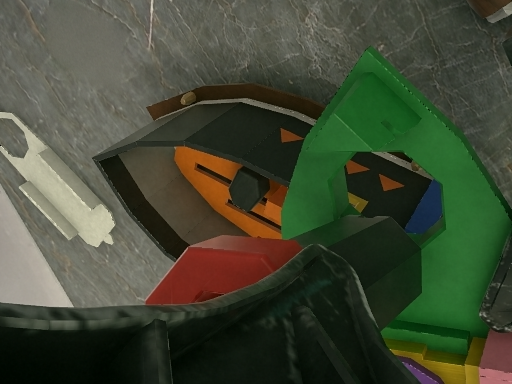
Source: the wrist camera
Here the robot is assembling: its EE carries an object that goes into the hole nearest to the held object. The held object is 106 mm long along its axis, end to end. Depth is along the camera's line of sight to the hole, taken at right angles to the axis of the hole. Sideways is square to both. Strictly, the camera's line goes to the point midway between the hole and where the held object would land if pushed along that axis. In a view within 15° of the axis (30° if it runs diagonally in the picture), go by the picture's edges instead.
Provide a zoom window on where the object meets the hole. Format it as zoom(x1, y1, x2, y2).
zoom(232, 80, 512, 360)
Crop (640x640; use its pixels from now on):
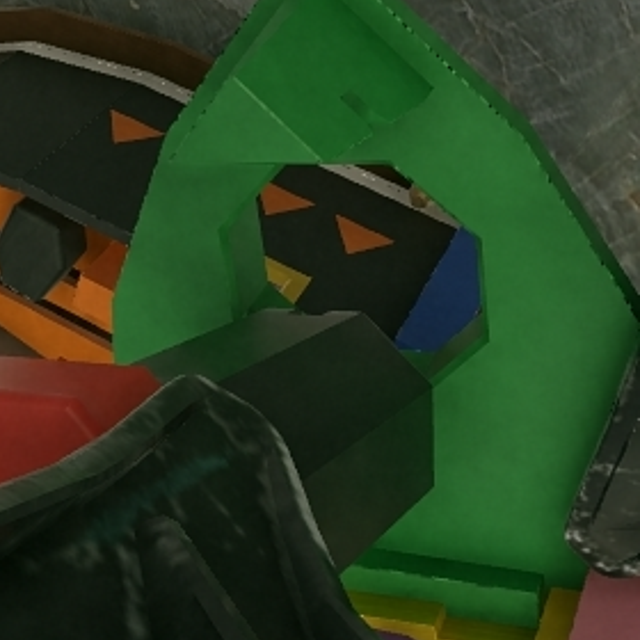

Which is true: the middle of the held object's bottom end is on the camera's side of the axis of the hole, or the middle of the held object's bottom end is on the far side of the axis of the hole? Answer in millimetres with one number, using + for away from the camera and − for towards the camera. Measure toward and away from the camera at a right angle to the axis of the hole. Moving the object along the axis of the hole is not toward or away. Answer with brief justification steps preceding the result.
Leading end at (324, 421), hole at (349, 284)
Gap along the axis ≈ 12.7 mm
Pushed straight in, it lands at (346, 384)
Its miss has a component of 86.8 px away from the camera
Scale that way ≈ 4.57 px/mm
Offset = 86.8 / 4.57 = 19.0 mm
=> 19.0

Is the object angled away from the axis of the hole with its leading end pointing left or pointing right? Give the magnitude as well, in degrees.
right, 11°

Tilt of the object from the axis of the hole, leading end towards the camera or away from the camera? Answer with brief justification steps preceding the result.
Leading end at (324, 421)
10 mm back along its center line: (303, 434)
If it were straight, that would be at (305, 452)
The difference has a component of 12.0 px towards the camera
At about 4.52 px/mm, that's 12.0 / 4.52 = 2.7 mm
Its rear end leans asin(2.7 / 10) = 16° that way, so its leading end points away from the camera
=> away
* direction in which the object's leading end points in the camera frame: [0.52, -0.13, 0.85]
